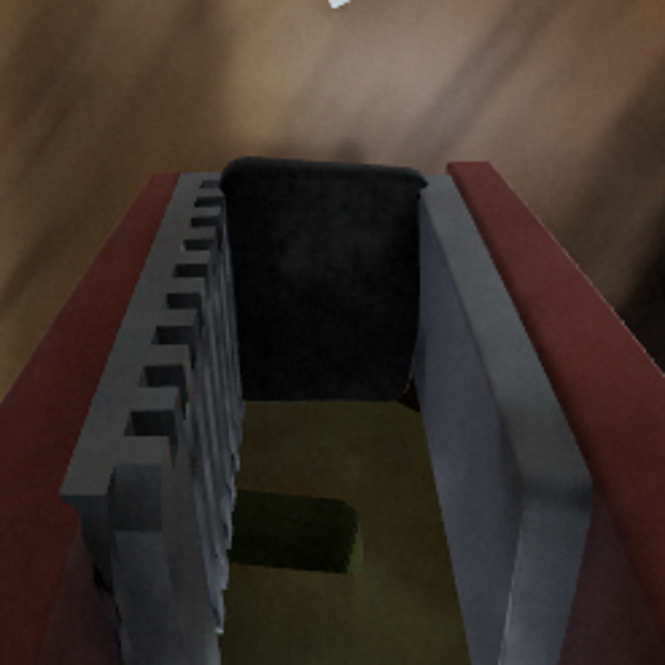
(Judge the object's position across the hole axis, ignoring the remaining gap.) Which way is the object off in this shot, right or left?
It's off to the right.
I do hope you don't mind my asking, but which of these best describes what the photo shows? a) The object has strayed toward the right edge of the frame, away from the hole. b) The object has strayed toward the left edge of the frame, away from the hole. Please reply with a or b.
a
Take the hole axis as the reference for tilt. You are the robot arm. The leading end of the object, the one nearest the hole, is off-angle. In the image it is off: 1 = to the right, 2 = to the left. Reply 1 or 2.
1
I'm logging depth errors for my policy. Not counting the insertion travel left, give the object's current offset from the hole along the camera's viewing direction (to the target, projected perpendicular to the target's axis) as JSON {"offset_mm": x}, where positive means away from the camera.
{"offset_mm": 3.1}
